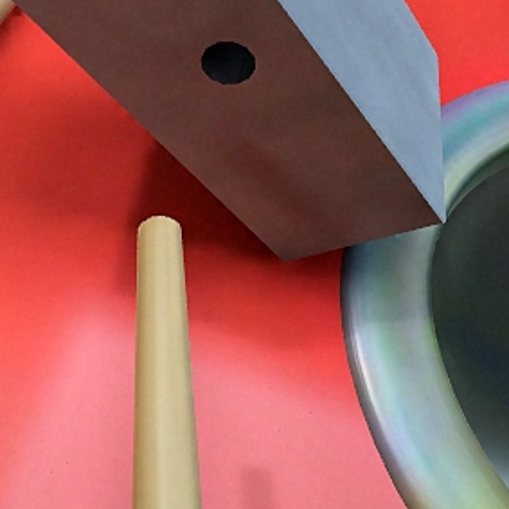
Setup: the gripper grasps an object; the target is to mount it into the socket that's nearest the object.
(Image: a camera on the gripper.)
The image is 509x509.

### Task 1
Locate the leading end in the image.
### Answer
[159, 225]
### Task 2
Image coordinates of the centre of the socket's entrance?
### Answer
[227, 63]
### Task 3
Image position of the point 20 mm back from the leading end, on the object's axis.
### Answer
[164, 426]
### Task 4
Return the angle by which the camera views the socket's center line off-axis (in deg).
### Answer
41 degrees
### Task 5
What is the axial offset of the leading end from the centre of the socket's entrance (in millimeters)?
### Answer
24.8 mm
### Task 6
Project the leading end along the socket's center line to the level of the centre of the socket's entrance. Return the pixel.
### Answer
[200, 57]
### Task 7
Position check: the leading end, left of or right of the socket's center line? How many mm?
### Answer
Left, 3.4 mm
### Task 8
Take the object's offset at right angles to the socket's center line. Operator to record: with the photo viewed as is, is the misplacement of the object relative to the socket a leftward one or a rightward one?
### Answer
Leftward
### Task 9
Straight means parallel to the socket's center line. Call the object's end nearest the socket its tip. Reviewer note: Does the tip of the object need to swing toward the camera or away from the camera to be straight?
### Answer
The tip needs to swing 2° toward the camera.
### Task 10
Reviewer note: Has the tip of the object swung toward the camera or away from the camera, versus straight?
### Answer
The tip has swung 2° away from the camera.
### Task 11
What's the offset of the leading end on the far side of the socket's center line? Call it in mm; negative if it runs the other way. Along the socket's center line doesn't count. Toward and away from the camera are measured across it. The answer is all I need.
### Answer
-0.1
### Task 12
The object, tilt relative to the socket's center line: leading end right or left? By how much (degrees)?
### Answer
Left, 12 degrees
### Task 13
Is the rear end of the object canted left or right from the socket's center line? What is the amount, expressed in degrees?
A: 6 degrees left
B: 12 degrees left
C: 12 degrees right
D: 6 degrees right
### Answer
C
